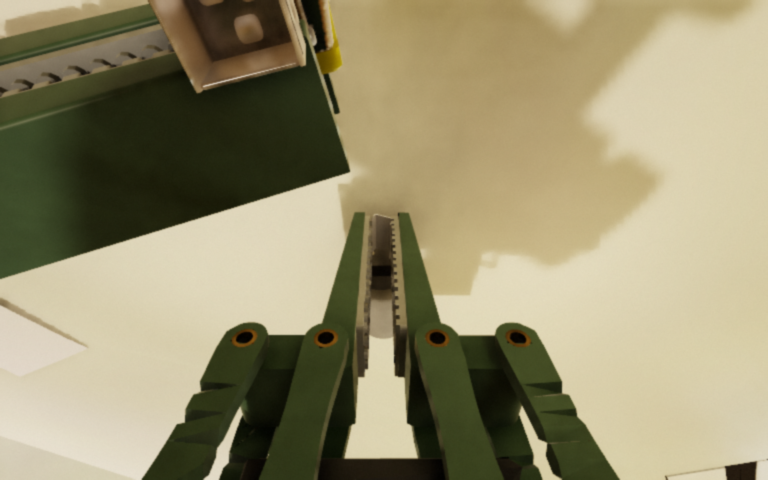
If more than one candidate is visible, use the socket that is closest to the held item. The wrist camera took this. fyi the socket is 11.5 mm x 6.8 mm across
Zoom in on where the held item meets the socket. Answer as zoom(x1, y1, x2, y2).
zoom(340, 180, 440, 280)
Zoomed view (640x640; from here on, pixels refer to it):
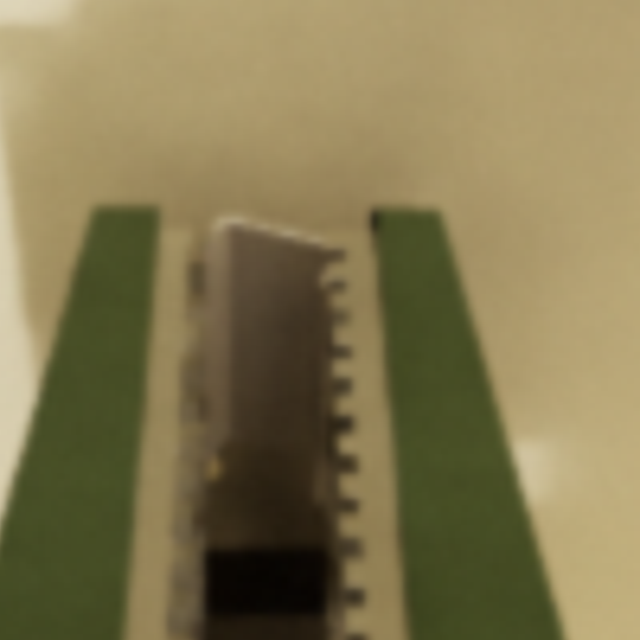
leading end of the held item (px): (271, 467)
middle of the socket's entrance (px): (266, 581)
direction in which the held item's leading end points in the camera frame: [-0.01, 0.77, 0.63]
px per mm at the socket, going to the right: 14.2
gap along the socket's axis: 3.3 mm
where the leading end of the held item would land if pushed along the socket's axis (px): (272, 501)
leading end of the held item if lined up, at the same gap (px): (264, 548)

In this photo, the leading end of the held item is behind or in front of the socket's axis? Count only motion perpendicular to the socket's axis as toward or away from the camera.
behind

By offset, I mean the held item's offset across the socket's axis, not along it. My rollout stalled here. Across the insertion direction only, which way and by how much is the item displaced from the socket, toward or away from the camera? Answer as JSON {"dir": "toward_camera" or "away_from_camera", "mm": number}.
{"dir": "away_from_camera", "mm": 8.2}

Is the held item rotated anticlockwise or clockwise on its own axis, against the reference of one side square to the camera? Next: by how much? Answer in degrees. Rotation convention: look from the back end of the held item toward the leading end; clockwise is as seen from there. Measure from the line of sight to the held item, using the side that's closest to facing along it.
23° clockwise

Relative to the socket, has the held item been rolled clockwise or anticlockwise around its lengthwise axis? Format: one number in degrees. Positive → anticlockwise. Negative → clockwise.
-23

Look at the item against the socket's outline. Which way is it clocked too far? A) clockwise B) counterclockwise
A

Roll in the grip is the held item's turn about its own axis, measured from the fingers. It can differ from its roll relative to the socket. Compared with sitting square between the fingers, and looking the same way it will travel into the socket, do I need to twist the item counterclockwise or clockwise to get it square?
counterclockwise

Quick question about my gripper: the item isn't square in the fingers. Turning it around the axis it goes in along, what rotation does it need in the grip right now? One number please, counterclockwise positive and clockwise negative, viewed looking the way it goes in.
23°
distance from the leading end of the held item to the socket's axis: 8.2 mm
